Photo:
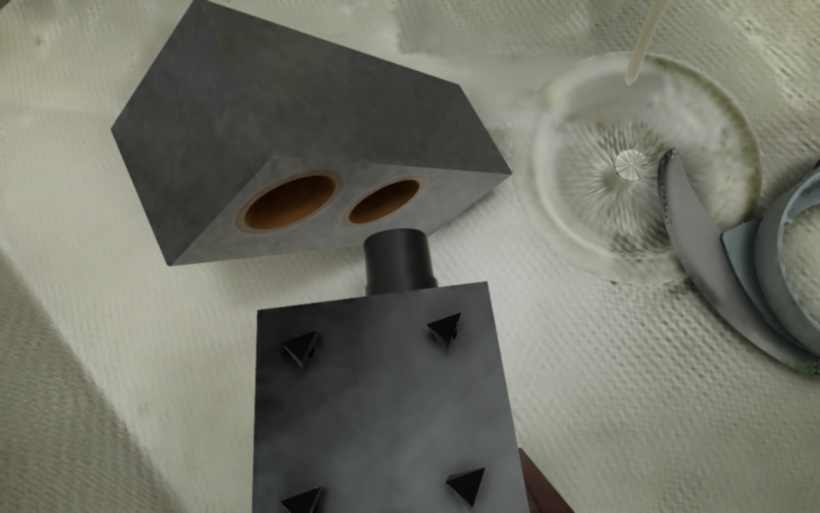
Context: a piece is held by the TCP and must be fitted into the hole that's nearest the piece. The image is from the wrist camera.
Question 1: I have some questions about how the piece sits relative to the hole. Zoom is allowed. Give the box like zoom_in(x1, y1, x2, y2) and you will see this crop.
zoom_in(290, 150, 470, 330)
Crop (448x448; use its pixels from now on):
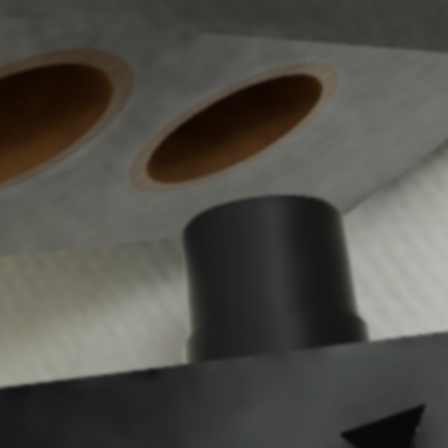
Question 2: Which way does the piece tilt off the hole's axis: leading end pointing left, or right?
Right
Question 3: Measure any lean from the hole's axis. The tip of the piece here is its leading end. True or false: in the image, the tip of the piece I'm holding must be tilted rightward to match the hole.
False
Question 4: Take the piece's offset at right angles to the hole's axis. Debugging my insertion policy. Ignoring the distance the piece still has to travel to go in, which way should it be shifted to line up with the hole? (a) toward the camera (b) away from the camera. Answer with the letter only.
b
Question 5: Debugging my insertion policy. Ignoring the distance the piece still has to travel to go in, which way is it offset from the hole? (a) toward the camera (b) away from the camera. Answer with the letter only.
a
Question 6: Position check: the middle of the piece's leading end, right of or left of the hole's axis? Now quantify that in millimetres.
Left, 2.0 mm
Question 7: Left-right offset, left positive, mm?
2.0 mm
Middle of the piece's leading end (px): x=261, y=218
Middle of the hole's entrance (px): x=235, y=130
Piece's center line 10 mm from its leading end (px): x=272, y=309
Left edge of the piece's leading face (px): x=182, y=230
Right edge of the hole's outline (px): x=322, y=84
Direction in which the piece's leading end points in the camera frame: [-0.12, -0.96, 0.25]
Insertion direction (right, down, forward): [-0.46, -0.86, 0.23]
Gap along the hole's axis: 11.7 mm
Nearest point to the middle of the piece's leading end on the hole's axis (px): x=283, y=219
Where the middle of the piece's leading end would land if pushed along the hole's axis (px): x=213, y=127
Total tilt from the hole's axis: 20 degrees
